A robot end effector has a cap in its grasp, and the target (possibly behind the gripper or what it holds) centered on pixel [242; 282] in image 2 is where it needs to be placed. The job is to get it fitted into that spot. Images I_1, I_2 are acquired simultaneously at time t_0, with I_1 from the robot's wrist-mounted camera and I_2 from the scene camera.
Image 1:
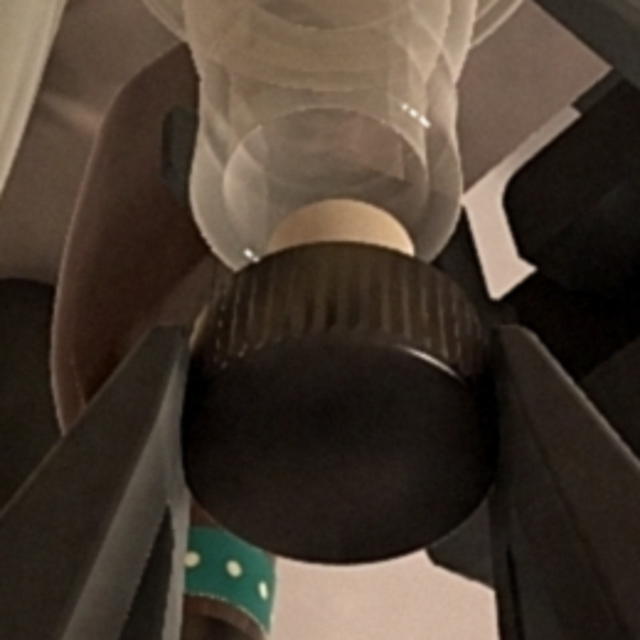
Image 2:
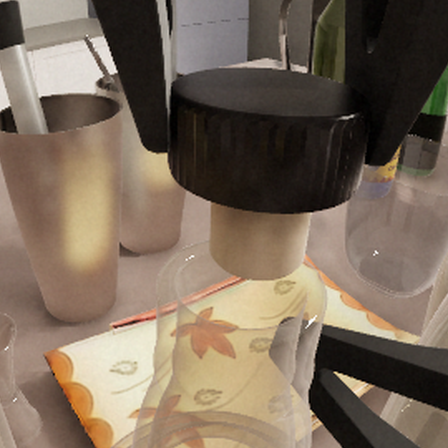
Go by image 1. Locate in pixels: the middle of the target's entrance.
(325,198)
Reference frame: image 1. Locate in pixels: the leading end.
(340,253)
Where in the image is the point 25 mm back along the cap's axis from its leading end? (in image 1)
(339,439)
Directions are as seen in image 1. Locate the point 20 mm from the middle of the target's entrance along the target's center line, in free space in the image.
(323,328)
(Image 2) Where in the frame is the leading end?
(256,255)
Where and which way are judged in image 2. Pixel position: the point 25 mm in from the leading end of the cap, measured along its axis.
(268,103)
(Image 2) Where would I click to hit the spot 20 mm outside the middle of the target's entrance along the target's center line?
(252,175)
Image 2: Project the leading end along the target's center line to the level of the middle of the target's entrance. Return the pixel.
(252,289)
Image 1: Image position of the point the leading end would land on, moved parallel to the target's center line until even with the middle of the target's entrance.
(340,212)
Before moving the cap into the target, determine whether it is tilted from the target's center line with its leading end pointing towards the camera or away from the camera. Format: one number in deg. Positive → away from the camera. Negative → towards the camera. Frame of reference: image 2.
-1
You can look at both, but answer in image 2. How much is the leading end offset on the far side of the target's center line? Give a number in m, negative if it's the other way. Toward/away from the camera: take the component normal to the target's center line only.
-0.0016
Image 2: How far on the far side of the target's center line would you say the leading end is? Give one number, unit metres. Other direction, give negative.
-0.0016
